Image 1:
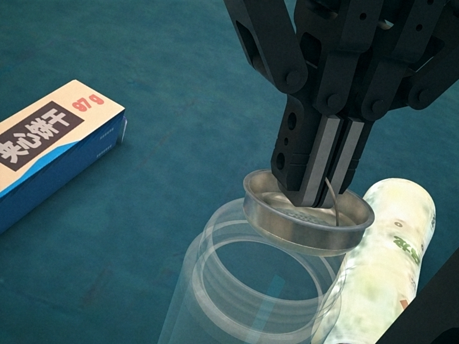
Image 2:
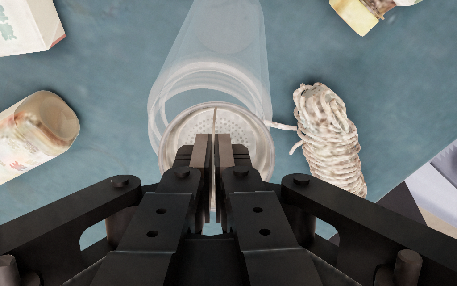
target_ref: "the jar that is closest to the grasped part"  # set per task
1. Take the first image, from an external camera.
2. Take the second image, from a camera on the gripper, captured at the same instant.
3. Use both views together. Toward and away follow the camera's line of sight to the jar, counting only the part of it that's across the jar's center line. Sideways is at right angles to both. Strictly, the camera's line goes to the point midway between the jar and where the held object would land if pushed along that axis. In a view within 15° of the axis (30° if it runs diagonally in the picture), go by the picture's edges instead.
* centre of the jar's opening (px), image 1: [278, 246]
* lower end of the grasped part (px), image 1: [298, 231]
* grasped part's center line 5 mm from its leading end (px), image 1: [302, 219]
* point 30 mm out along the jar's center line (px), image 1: [302, 190]
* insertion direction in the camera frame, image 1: [-0.26, 0.75, 0.61]
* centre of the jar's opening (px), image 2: [205, 137]
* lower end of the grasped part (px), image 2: [216, 148]
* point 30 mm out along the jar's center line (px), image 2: [198, 176]
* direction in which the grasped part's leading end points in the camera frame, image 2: [-0.03, -0.31, 0.95]
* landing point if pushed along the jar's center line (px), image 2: [218, 138]
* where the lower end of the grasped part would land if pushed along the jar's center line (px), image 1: [292, 246]
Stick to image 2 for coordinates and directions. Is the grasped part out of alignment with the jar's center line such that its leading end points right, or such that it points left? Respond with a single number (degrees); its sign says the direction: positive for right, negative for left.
-2
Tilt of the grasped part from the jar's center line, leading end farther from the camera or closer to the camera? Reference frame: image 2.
farther
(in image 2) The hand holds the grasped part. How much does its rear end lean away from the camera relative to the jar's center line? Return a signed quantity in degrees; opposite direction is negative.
-18
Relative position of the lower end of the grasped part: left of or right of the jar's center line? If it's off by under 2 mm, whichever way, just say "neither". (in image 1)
right
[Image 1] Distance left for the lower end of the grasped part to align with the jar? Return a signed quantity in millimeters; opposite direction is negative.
+5.1
